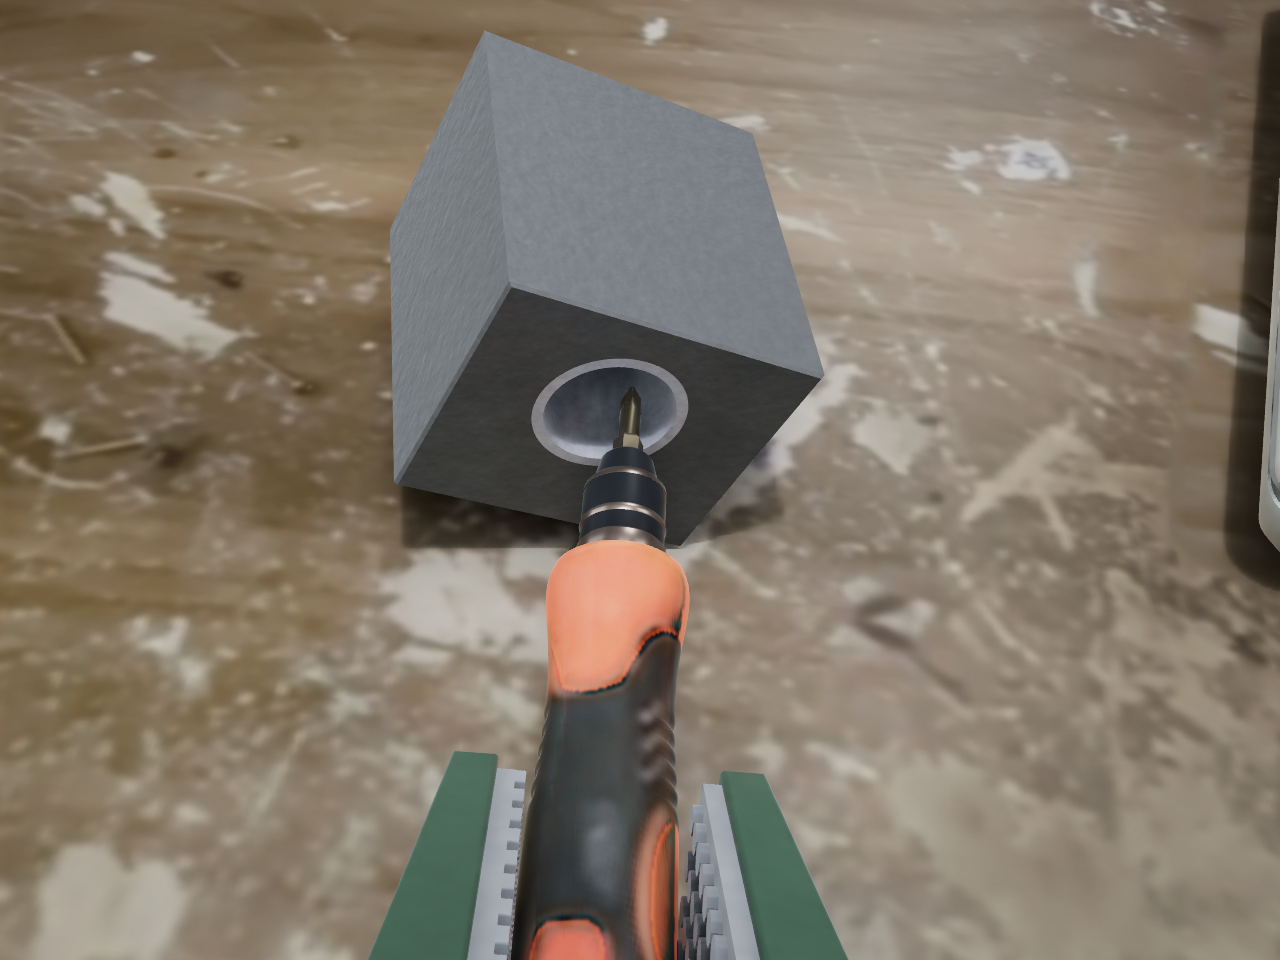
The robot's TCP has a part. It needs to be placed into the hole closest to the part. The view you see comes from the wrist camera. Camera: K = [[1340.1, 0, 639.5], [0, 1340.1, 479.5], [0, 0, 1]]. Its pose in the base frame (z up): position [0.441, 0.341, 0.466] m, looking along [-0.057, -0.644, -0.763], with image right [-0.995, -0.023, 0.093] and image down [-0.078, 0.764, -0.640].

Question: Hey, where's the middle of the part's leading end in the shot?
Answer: (632, 388)
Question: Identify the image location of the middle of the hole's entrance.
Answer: (610, 414)
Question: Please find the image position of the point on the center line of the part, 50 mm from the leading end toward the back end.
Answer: (610, 708)
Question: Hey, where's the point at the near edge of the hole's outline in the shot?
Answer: (602, 368)
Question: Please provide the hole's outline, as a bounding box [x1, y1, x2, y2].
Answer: [543, 367, 677, 458]
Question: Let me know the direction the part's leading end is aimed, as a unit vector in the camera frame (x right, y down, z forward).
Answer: [0.05, -0.80, 0.60]
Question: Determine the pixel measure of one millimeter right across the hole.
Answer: 7.0
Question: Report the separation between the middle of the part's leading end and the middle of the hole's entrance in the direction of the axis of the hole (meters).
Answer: 0.000 m
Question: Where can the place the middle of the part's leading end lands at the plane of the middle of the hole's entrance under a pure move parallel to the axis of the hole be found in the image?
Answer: (631, 386)
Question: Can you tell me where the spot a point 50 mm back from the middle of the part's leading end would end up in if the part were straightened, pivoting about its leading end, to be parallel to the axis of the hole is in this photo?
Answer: (685, 697)
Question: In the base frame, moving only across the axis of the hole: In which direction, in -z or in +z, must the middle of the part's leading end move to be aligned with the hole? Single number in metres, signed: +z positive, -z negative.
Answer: -0.006
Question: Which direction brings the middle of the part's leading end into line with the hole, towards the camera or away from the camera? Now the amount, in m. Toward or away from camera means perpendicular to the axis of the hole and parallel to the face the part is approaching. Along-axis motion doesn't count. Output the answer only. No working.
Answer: away, 0.005 m
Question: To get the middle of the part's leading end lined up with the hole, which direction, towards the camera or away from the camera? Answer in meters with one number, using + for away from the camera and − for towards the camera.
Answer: 0.005
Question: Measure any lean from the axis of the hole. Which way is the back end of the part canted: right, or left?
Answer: It's canted left.
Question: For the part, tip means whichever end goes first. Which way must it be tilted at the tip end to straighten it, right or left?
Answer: left
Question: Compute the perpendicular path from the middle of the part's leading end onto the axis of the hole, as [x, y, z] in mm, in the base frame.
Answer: [2.6, 0.4, -5.8]
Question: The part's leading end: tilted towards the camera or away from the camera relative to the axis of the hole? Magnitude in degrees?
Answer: towards, 2°
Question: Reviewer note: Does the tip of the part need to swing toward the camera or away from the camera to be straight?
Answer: The tip needs to swing 2° away from the camera.
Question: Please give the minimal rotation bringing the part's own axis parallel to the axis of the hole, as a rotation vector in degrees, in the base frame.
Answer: [3, 1, 10]
